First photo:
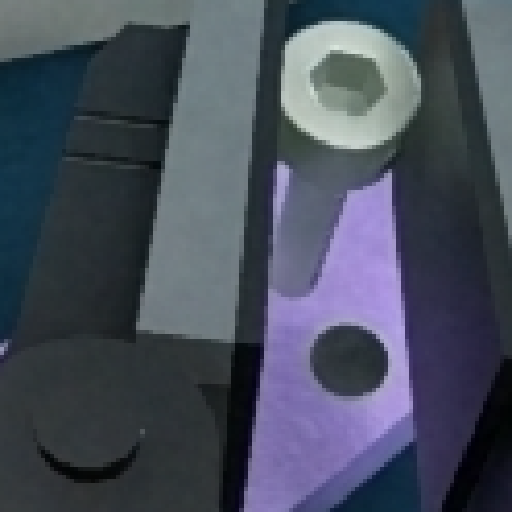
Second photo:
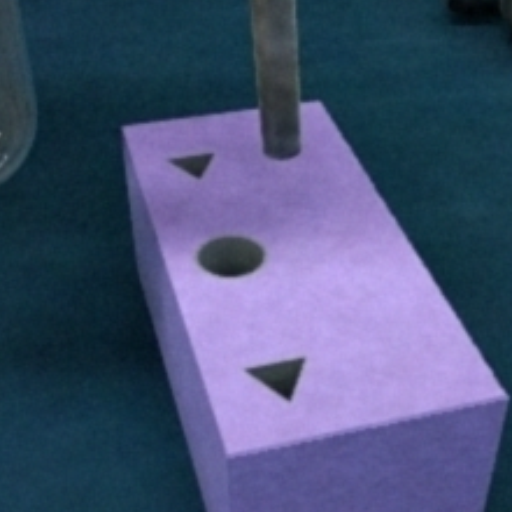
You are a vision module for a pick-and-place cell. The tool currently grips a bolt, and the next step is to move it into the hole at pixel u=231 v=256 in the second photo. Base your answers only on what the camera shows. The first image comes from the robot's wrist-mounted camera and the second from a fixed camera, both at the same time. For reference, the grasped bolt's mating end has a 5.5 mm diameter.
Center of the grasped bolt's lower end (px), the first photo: (292, 277)
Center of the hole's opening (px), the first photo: (349, 360)
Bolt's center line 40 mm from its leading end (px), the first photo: (344, 92)
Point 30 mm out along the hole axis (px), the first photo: (396, 250)
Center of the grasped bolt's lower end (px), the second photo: (282, 151)
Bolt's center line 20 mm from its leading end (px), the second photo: (273, 10)
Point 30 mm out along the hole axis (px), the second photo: (223, 62)
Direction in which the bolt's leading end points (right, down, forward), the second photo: [0.04, 0.76, 0.65]
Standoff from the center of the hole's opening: 14.0 mm
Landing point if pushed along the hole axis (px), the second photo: (282, 233)
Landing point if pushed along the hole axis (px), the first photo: (279, 325)
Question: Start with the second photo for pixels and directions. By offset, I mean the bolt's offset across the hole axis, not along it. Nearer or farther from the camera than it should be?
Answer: farther
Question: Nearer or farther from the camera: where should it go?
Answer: nearer
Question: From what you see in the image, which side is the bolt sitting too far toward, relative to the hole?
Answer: The right
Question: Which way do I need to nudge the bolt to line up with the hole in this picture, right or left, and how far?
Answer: Left, 7.6 mm
